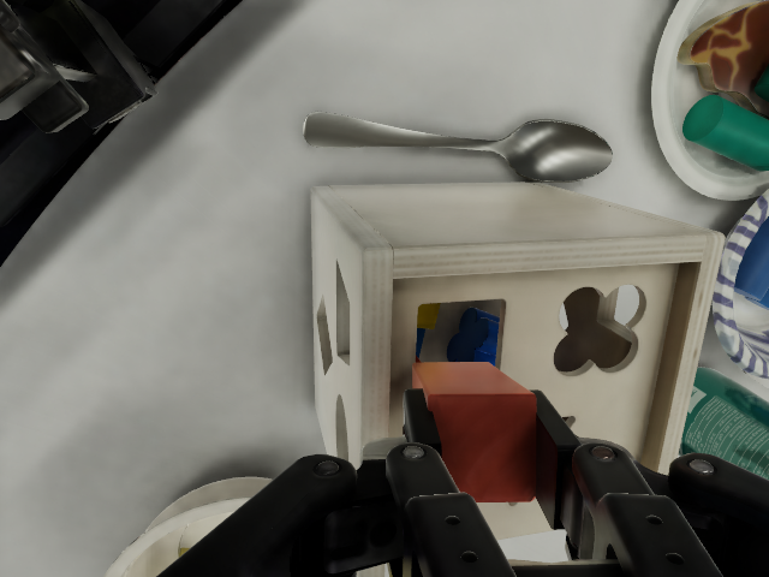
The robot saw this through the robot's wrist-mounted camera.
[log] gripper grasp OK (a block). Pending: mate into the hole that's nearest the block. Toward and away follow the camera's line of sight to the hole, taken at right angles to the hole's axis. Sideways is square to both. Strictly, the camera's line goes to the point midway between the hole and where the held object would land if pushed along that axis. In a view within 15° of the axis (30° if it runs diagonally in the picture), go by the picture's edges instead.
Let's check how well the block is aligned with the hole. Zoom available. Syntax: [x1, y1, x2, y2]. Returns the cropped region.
[260, 200, 610, 550]
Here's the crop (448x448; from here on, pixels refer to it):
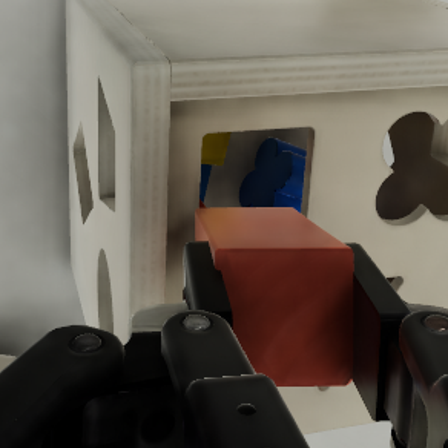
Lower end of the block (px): (244,256)
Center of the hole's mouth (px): (256,185)
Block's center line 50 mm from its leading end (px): (276,304)
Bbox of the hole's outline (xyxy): [197, 126, 315, 243]
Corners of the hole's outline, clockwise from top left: (202,133), (315,126), (305,232), (197,243)
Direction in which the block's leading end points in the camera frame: [-0.02, -0.01, 1.00]
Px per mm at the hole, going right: 3.4
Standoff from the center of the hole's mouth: 9.4 mm
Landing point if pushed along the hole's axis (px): (234,241)
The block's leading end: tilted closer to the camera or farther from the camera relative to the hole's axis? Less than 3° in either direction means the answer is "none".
Farther
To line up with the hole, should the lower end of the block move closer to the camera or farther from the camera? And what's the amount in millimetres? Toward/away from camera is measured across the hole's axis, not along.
Closer, 10.6 mm
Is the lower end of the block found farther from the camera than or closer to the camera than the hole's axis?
Farther
